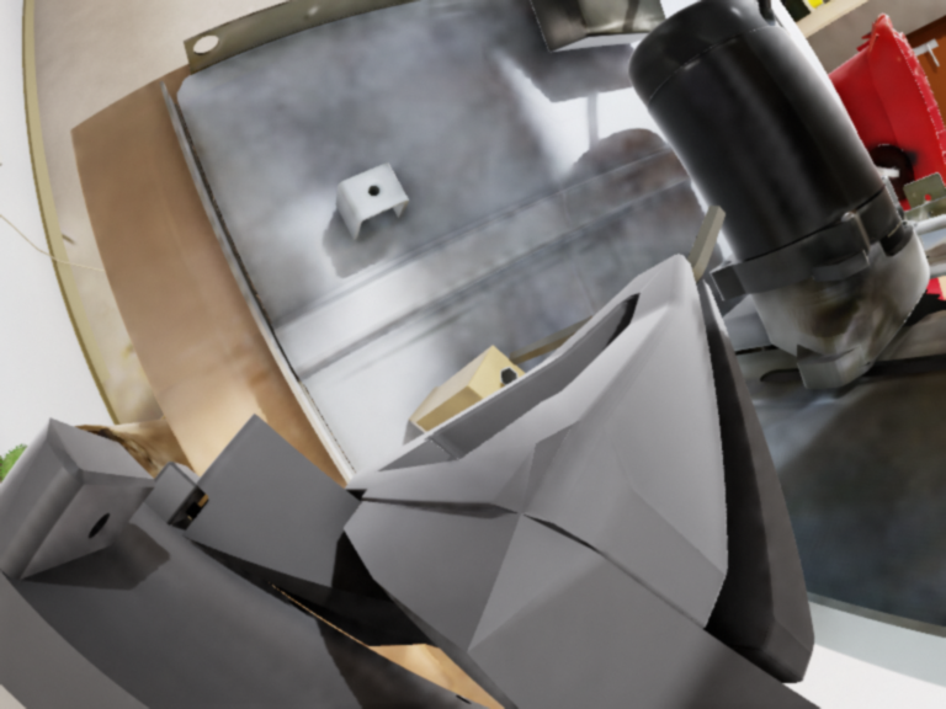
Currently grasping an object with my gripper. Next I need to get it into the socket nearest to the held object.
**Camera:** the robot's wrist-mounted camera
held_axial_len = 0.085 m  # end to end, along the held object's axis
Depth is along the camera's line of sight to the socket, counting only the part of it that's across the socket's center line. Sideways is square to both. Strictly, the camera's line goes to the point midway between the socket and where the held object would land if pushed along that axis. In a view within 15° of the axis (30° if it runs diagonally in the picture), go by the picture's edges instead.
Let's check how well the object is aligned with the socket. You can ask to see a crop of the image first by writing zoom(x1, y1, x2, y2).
zoom(460, 290, 590, 420)
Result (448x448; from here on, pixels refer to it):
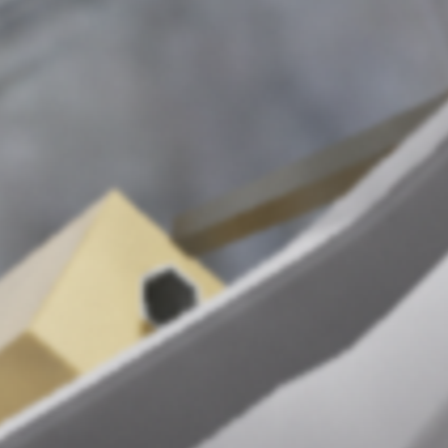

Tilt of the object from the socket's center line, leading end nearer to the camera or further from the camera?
further

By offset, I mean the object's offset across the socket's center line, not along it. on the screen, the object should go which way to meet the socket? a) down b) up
a

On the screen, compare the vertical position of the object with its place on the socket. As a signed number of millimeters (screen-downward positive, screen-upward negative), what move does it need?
+4.6 mm
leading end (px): [191, 234]
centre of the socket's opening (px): [171, 301]
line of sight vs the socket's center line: 41.8 deg
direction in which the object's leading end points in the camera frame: [-0.38, 0.21, 0.90]
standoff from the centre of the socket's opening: 7.6 mm
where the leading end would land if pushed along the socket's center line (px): [151, 263]
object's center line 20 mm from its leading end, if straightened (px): [309, 151]
